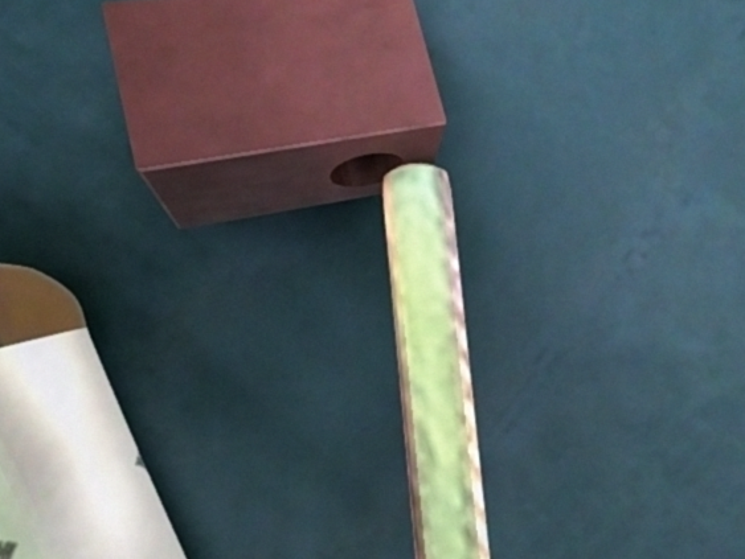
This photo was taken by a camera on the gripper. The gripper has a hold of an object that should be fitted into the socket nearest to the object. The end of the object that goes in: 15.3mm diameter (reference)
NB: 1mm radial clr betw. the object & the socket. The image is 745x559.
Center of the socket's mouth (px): (367, 170)
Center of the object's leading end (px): (415, 172)
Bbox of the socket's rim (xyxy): [329, 152, 404, 187]
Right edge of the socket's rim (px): (404, 161)
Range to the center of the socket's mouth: 16.4 cm
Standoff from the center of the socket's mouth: 3.8 mm
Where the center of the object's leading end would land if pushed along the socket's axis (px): (411, 157)
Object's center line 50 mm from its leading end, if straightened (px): (471, 383)
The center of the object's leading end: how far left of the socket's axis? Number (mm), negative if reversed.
-10.4
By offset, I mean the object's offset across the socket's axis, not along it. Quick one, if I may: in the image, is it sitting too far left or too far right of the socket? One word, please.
right
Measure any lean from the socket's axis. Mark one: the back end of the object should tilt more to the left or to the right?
right
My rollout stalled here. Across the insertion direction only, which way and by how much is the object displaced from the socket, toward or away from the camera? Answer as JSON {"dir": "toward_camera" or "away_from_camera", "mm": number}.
{"dir": "toward_camera", "mm": 1.8}
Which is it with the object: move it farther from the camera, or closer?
Move it farther from the camera, 1.8 mm.
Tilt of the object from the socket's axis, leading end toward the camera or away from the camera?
Toward
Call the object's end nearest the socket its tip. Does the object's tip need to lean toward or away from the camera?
It needs to lean away from the camera.
